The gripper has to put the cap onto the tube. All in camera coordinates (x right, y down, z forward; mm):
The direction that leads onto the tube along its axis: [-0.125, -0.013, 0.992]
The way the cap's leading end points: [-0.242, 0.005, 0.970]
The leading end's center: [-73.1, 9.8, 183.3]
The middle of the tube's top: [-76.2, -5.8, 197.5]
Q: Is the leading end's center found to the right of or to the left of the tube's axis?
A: Right
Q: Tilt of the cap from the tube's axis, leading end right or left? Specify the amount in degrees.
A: Left, 7 degrees
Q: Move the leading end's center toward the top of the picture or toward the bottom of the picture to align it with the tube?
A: Up
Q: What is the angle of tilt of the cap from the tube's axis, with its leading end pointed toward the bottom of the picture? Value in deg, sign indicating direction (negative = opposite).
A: 1
